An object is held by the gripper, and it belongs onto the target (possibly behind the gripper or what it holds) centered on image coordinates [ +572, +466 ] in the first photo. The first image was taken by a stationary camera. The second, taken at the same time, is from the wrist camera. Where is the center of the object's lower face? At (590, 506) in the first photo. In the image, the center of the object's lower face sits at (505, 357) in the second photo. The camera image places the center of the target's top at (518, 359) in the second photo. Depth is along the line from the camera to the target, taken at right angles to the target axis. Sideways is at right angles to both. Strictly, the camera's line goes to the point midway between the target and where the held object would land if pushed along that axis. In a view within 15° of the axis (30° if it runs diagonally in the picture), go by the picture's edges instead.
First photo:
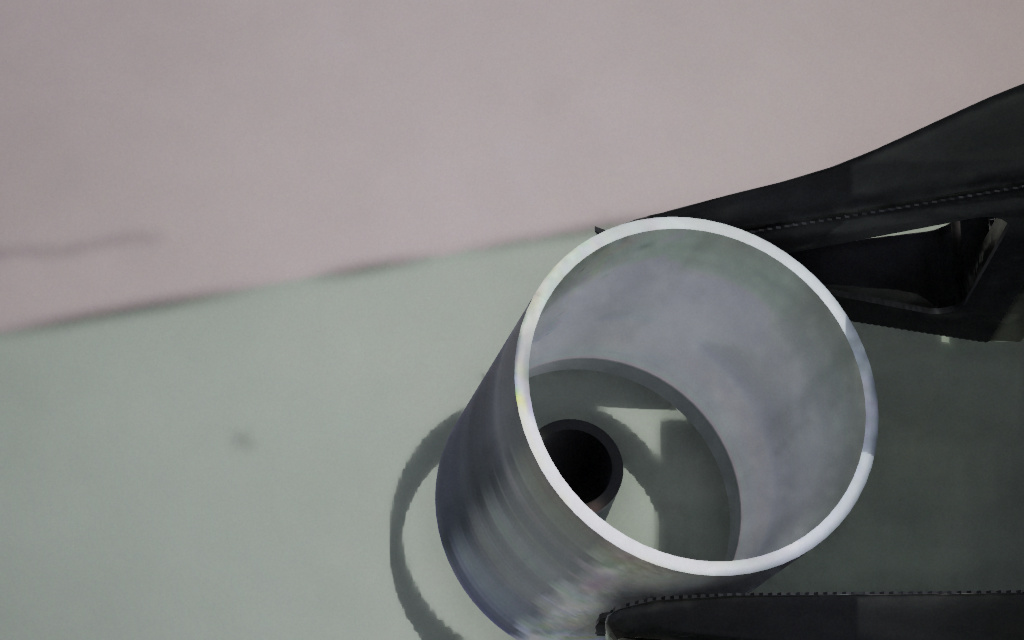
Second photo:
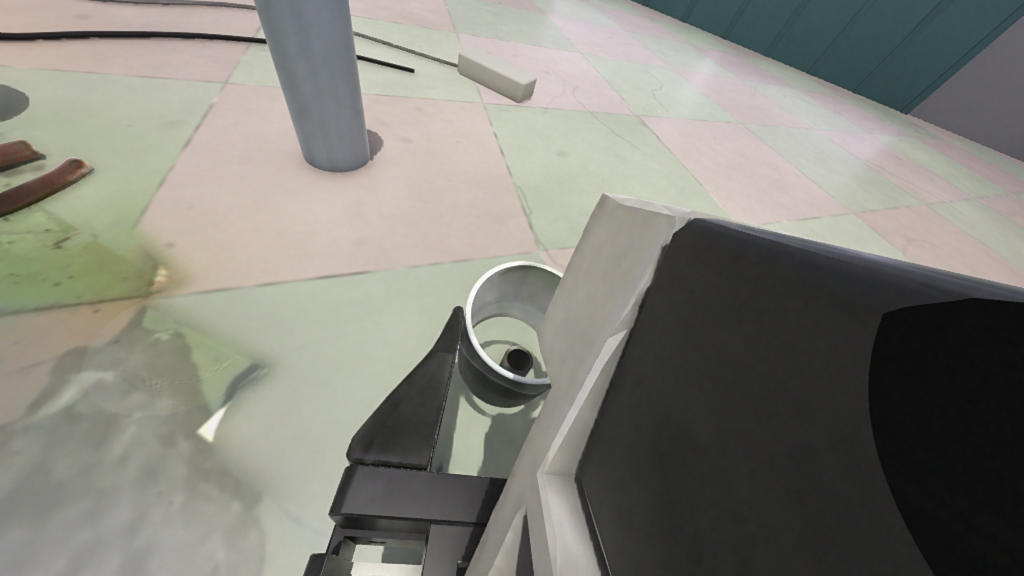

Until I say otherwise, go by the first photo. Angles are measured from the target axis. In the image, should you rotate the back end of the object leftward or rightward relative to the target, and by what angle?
Leftward, 8°
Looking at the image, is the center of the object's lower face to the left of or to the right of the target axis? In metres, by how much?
right, 0.0054 m
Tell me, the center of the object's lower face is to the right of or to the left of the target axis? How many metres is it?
right, 0.0054 m
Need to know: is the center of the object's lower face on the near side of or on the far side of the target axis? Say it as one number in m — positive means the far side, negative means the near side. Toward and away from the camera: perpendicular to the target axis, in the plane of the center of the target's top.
-0.0077
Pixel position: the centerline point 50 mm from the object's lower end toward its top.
(682, 408)
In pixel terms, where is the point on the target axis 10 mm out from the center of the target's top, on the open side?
(579, 447)
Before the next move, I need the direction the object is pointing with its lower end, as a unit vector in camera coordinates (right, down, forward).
[-0.23, 0.38, 0.90]
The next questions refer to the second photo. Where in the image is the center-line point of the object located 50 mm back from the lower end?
(527, 324)
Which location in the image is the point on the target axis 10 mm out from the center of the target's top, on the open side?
(522, 351)
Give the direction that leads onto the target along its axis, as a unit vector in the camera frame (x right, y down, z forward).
[-0.22, 0.60, 0.77]
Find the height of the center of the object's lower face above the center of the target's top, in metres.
0.0056 m
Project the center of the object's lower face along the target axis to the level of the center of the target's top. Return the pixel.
(503, 361)
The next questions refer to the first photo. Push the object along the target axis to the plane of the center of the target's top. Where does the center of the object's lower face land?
(586, 516)
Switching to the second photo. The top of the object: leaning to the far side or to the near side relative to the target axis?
near side
